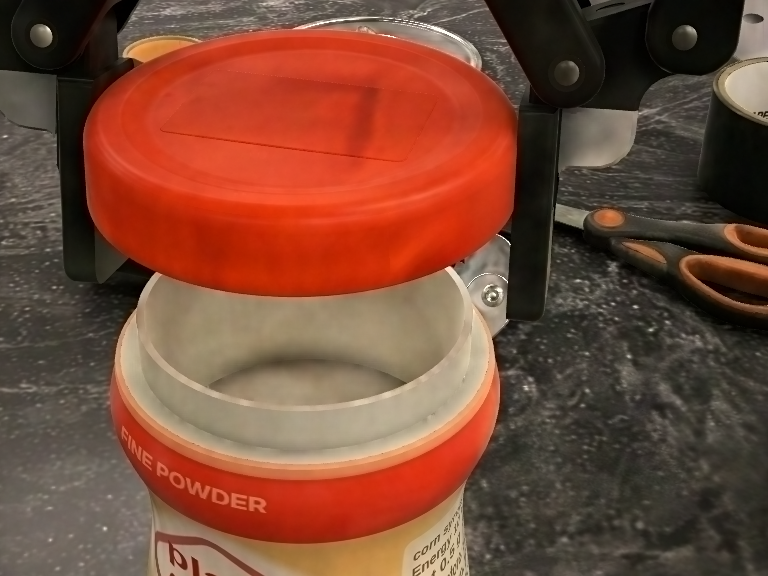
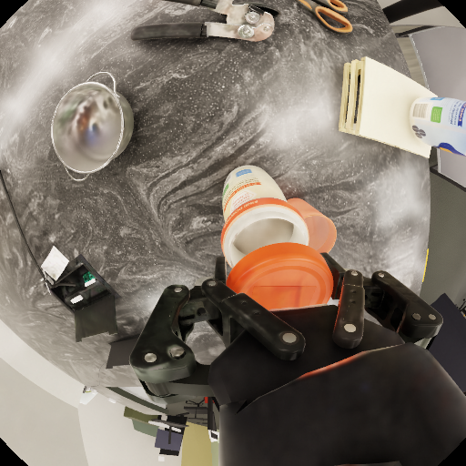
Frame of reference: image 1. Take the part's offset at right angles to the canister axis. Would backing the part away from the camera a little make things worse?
No

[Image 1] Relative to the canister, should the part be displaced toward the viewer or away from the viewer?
Away from the viewer
